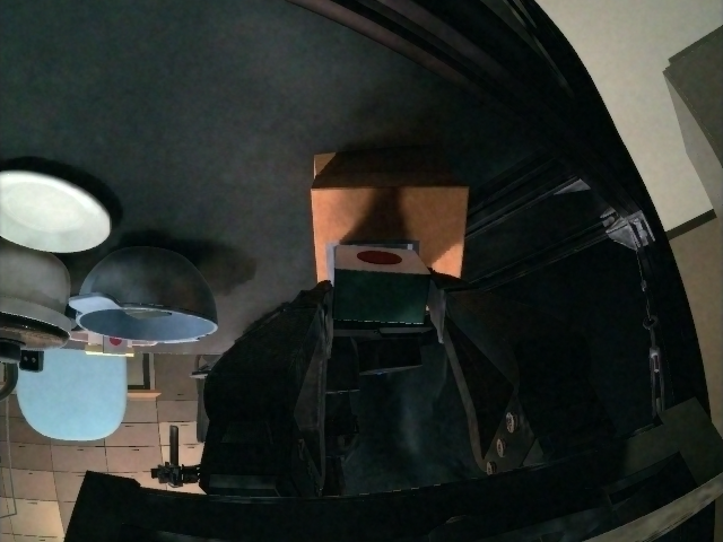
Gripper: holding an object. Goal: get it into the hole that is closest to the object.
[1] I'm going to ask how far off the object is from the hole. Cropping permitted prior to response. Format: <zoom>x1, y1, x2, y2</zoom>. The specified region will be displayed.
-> <zoom>280, 160, 440, 320</zoom>
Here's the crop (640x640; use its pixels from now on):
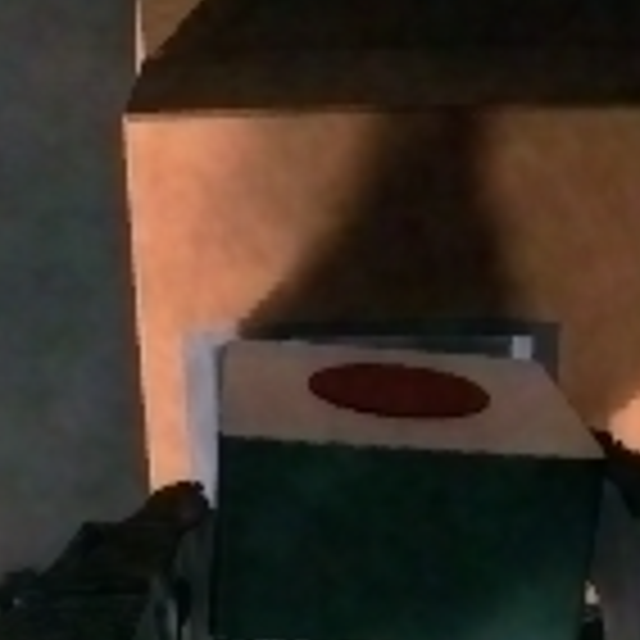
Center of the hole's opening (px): (373, 423)
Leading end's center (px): (375, 433)
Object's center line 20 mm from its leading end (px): (390, 493)
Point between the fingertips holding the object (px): (387, 481)
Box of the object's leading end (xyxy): [214, 338, 538, 524]
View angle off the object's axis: 18°
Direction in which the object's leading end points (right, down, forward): [-0.04, -0.31, 0.95]
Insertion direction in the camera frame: [-0.04, -0.46, 0.89]
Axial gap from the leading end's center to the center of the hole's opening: 2.6 mm
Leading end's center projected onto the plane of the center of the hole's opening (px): (373, 423)
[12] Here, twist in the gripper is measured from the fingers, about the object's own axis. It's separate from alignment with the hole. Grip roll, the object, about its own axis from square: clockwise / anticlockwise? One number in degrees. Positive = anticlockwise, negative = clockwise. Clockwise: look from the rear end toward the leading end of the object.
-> -9
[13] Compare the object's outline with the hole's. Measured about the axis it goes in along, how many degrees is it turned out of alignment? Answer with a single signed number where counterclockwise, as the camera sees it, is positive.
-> -6 degrees
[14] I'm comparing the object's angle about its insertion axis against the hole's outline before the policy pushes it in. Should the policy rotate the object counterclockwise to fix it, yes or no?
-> Yes.
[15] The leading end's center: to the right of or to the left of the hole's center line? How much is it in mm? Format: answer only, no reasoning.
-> Right, 0.1 mm
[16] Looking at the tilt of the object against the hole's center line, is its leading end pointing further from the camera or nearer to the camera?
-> Further
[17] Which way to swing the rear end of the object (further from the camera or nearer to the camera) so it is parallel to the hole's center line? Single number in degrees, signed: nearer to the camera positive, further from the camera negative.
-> -9
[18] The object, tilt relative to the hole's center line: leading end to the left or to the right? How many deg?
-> Left, 1°
